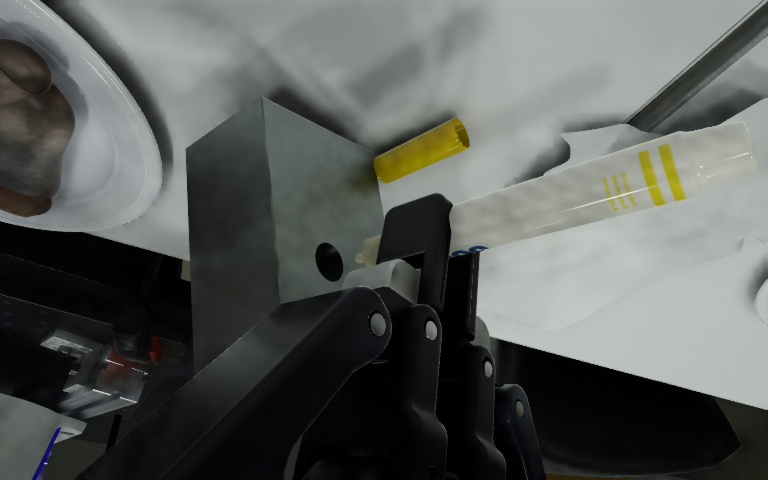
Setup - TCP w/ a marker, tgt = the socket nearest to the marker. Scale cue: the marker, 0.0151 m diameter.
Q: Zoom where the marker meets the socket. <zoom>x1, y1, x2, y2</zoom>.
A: <zoom>260, 160, 500, 400</zoom>
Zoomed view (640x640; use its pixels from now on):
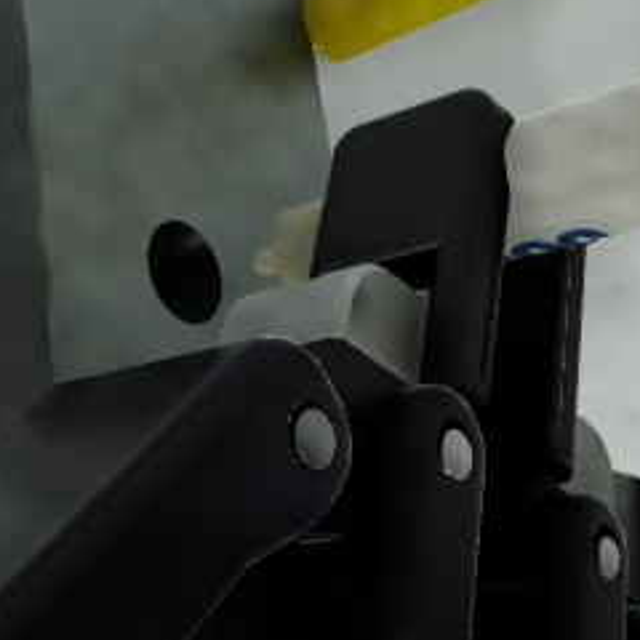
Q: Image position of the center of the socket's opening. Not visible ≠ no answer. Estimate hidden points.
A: (186, 272)
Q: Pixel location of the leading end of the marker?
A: (255, 265)
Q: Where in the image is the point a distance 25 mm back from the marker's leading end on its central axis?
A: (409, 221)
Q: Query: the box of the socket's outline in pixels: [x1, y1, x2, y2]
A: [147, 220, 221, 324]
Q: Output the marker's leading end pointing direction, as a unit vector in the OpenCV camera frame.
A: [-0.77, 0.24, 0.59]
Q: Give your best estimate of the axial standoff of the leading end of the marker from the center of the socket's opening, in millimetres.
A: 19
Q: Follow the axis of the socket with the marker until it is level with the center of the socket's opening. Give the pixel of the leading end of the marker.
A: (153, 303)
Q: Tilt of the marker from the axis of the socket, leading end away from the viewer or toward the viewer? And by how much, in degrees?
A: 5 deg away
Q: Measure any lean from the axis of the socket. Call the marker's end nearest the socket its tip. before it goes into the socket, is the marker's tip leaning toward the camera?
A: no
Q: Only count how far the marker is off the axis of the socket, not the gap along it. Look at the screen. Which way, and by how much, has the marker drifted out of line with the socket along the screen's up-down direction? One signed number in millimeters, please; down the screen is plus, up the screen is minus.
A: +3 mm
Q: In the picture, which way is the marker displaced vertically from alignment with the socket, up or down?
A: Down
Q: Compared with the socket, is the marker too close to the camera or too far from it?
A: Too close
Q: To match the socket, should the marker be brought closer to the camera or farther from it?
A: Farther
